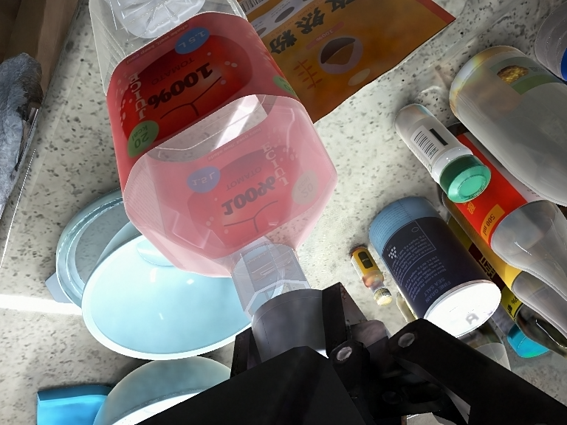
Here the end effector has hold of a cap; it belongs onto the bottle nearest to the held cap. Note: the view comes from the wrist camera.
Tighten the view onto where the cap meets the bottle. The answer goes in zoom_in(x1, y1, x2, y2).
zoom_in(230, 230, 390, 390)
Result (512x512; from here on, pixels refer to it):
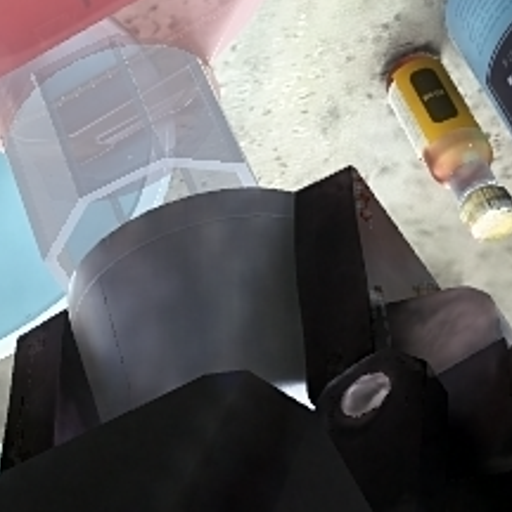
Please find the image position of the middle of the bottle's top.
(158, 237)
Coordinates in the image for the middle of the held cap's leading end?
(206, 272)
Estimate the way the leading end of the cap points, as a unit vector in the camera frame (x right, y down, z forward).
[-0.22, -0.71, 0.67]
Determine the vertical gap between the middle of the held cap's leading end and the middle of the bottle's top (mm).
4.7 mm
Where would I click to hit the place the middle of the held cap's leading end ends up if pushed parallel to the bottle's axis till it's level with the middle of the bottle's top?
(193, 241)
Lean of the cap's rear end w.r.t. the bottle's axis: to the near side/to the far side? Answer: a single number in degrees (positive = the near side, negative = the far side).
-3
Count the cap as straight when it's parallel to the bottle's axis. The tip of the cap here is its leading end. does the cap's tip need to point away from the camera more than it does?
yes
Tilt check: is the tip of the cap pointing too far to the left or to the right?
right
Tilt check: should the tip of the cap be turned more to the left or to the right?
left
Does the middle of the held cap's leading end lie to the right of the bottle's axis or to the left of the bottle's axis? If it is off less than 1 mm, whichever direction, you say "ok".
Right
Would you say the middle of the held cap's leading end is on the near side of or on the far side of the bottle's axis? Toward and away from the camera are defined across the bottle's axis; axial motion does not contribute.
Far side
